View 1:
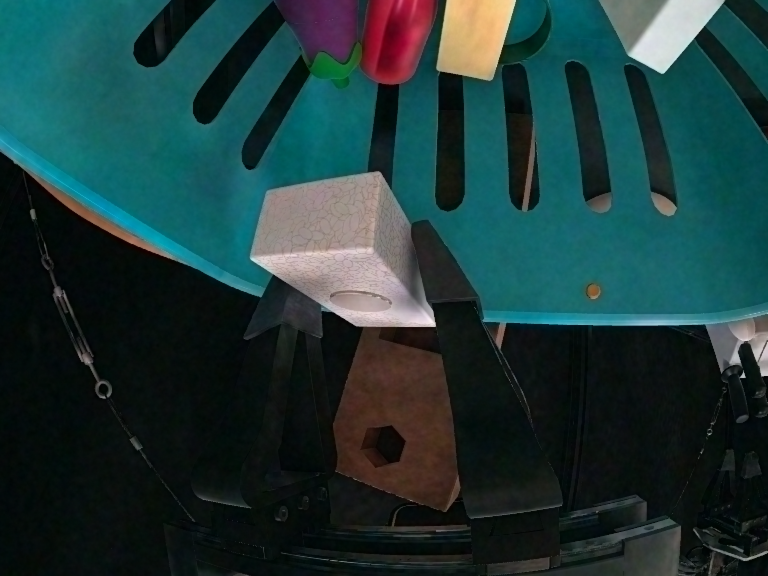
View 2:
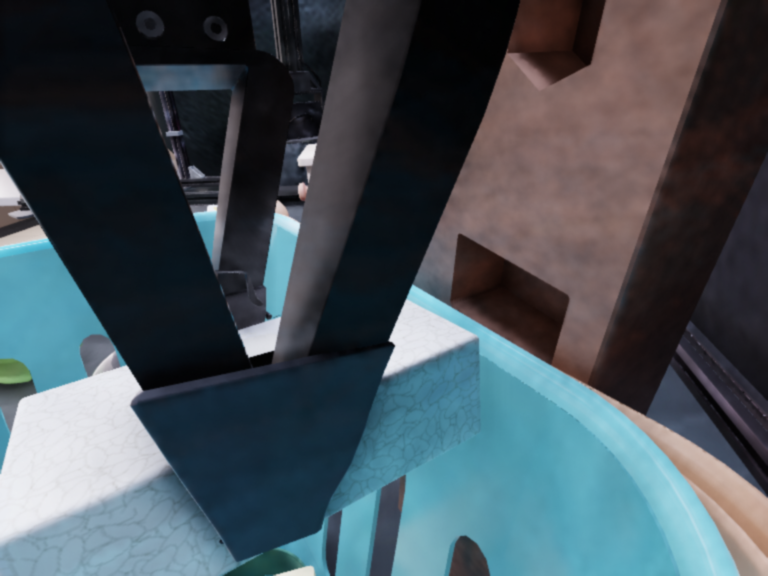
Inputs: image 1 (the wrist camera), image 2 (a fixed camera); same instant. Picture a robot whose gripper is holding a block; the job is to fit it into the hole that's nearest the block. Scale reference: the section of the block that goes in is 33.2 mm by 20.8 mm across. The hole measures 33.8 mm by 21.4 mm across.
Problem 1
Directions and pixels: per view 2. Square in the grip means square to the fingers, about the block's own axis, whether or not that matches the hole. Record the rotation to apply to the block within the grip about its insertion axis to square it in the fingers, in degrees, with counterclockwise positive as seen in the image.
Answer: +9°
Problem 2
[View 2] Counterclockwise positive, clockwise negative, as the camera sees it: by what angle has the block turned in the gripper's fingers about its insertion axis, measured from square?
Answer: -9°
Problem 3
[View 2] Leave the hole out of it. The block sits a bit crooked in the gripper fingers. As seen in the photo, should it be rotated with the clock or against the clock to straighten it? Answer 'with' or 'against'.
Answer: against
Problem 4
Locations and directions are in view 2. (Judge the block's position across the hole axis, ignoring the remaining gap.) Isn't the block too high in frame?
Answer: No
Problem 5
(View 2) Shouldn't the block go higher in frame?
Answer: Yes
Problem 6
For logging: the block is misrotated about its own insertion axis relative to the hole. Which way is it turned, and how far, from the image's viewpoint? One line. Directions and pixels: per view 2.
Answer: counterclockwise 12 degrees
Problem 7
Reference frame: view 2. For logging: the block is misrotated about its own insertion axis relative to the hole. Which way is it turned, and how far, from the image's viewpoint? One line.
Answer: counterclockwise 12 degrees
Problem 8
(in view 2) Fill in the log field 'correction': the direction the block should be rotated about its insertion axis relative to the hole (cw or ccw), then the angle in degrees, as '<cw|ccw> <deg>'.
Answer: cw 12
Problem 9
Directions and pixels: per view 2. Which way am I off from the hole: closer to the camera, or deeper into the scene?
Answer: Closer to the camera.
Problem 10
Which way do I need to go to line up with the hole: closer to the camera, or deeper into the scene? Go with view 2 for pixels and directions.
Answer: Deeper into the scene.
